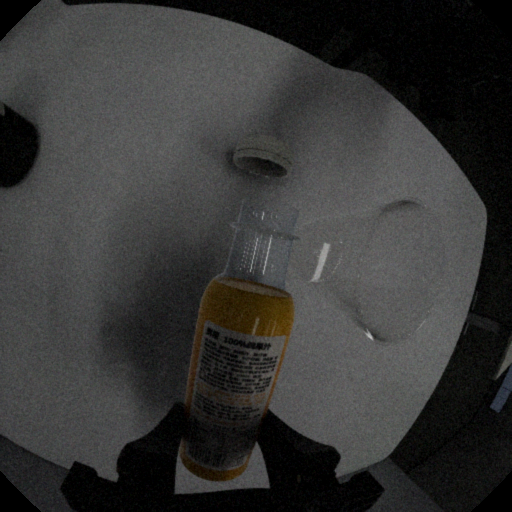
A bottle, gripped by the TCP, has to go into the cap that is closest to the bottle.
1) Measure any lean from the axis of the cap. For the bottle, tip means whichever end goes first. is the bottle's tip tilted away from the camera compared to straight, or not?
yes
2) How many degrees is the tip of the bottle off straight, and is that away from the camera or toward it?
3°, away from the camera
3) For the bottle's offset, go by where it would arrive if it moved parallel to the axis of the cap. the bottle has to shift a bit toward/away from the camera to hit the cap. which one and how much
away, 17.4 mm
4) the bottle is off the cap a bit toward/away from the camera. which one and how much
toward, 17.4 mm
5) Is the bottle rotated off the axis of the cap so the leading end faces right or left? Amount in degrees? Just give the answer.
Left, 1 degree
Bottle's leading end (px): (270, 206)
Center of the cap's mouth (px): (261, 167)
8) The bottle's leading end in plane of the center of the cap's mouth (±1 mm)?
No
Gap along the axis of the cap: 26.7 mm
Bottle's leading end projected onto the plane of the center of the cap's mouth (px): (281, 162)
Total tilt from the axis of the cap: 3 degrees
